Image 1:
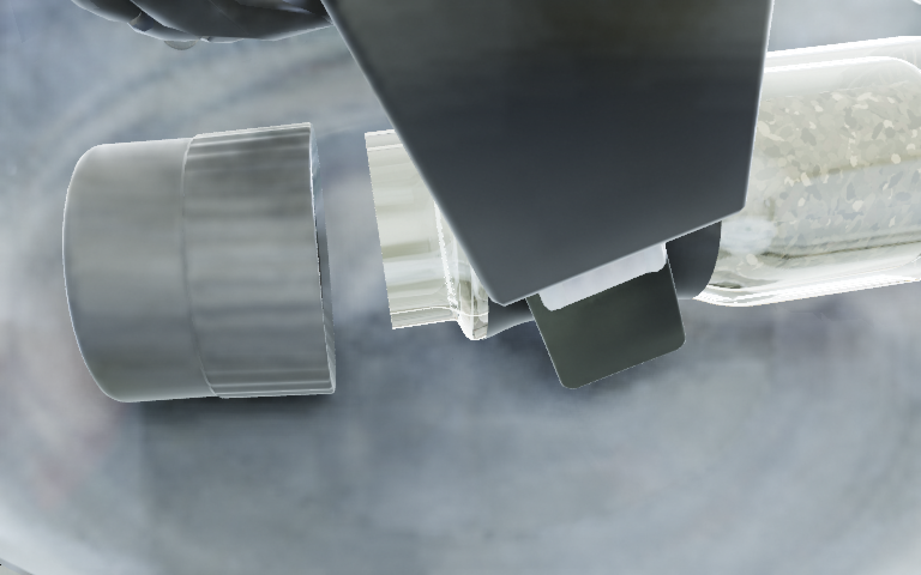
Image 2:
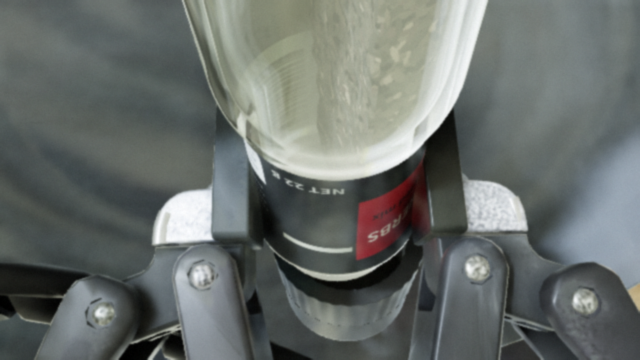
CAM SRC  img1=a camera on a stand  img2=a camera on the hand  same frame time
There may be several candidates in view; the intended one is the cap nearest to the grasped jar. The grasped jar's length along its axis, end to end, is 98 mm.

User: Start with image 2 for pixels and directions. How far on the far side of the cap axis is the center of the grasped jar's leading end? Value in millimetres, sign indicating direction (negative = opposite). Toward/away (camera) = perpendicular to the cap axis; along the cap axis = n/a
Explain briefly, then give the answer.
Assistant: Image 2: leading end at (336, 223), cap at (347, 233)
Image 1: leading end at (378, 232), cap at (323, 258)
Let g be the gap along the axis, d the offset away from image 2's camera, and s the offset to the right in image 2
s ≈ -3.2 mm
In image 2 it looks 2.6 mm out along the axis: 0.51 g + 0.86 d + 0.02 s = 2.6
In image 1 it looks 9.4 mm out along the axis: 1.0 g + 0.02 d - 0.04 s = 9.4
Solving: g = 9.3 mm, d = -2.4 mm
=> -2.4

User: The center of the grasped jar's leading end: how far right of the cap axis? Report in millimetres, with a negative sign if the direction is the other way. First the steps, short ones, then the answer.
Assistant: Leading end at (336, 223), cap at (347, 233)
Gap along the axis ≈ 9.4 mm
Pushed straight in, it lands at (336, 240)
Its miss has a component of 11.0 px left
Scale that way ≈ 3.49 px/mm
Offset = 11.0 / 3.49 = 3.2 mm
=> -3.2

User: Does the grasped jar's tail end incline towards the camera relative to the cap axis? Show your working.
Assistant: Leading end at (336, 223)
50 mm back along its center line: (336, 99)
If it were straight, that would be at (337, 85)
The difference has a component of 13.6 px towards the camera
At about 3.69 px/mm, that's 13.6 / 3.69 = 3.7 mm
Its tail end leans asin(3.7 / 50) = 4° that way, so its leading end points away from the camera
=> yes
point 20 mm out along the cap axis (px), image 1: (443, 249)
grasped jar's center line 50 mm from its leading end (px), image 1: (663, 194)
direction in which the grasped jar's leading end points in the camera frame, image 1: [-0.99, 0.14, -0.09]
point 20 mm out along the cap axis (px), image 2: (348, 193)
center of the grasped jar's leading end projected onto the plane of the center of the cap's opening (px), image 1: (322, 235)
